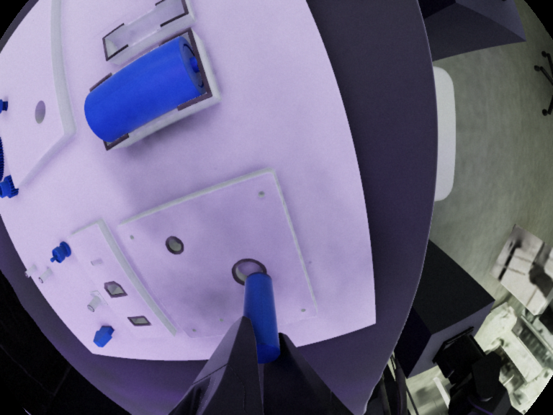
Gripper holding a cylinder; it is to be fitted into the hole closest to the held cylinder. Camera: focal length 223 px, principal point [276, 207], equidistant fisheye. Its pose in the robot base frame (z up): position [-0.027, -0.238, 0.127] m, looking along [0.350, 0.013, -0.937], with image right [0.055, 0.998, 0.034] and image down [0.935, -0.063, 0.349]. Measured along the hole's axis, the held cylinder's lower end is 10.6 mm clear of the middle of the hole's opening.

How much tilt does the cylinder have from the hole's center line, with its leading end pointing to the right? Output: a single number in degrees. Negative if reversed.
-2
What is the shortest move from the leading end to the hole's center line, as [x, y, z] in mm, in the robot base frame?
[0.7, -6.4, 0.0]
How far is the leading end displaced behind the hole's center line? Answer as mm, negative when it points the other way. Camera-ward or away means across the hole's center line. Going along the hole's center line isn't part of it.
-1.8
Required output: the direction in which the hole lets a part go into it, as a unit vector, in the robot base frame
[0.00, 0.00, -1.00]
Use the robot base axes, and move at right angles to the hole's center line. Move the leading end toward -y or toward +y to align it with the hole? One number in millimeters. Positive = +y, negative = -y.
-6.4
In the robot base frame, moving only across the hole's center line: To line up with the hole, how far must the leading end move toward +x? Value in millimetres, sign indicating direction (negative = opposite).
+0.7
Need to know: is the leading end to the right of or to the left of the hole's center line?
Right
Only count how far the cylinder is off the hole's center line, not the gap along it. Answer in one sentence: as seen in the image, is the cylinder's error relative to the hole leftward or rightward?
Its error is rightward.
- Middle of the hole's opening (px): [249, 273]
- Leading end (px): [258, 282]
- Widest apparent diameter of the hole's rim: 28 px
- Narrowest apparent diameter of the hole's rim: 21 px
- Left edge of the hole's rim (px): [235, 271]
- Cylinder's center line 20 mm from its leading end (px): [259, 306]
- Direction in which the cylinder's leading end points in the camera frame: [-0.08, -0.33, 0.94]
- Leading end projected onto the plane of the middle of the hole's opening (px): [259, 271]
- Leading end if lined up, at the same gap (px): [248, 283]
